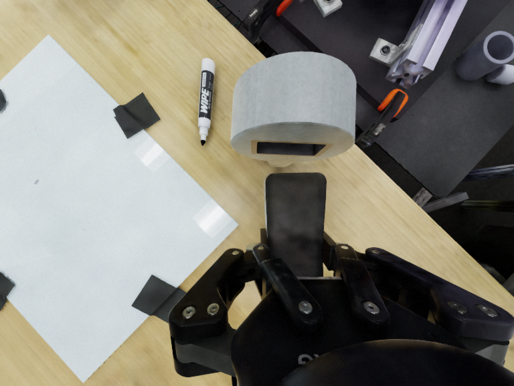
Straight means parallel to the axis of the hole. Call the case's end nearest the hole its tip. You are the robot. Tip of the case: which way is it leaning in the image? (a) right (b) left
b
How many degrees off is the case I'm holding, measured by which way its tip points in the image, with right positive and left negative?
-2°
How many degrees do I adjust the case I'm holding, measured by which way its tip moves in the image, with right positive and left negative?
2°
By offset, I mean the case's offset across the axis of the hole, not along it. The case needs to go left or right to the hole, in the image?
Left
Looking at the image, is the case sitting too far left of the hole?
No
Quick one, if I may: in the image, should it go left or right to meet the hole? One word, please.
left
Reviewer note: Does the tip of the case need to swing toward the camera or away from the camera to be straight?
The tip needs to swing 8° away from the camera.
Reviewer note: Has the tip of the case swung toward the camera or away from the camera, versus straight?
The tip has swung 8° toward the camera.
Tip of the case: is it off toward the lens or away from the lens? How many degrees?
Toward the lens, 8°
